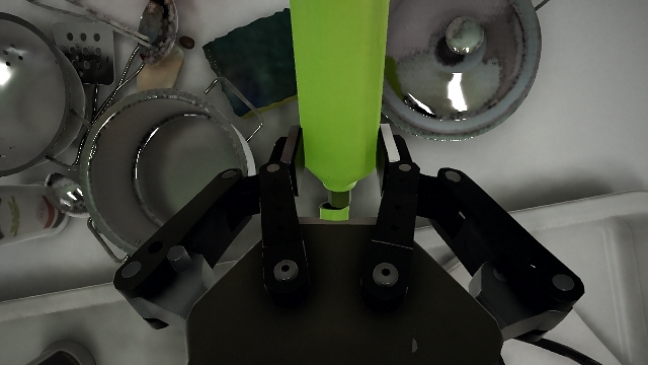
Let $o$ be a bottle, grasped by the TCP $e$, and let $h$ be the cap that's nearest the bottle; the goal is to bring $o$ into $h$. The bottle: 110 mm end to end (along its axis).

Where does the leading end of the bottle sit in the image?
(339, 200)

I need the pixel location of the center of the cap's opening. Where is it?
(334, 205)

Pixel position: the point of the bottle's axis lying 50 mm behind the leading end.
(339, 127)

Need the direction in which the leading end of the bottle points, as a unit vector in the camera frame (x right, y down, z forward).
[0.04, 0.82, 0.57]

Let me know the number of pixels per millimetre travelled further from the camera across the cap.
0.5

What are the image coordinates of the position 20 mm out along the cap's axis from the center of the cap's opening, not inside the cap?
(333, 175)

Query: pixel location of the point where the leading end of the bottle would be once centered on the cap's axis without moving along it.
(334, 199)

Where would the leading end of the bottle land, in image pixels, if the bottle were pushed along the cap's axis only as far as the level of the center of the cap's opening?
(339, 207)

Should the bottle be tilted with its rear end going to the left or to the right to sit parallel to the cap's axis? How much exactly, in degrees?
Right, 0.2°

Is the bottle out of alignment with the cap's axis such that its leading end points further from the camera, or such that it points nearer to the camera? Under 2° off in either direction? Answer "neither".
Further
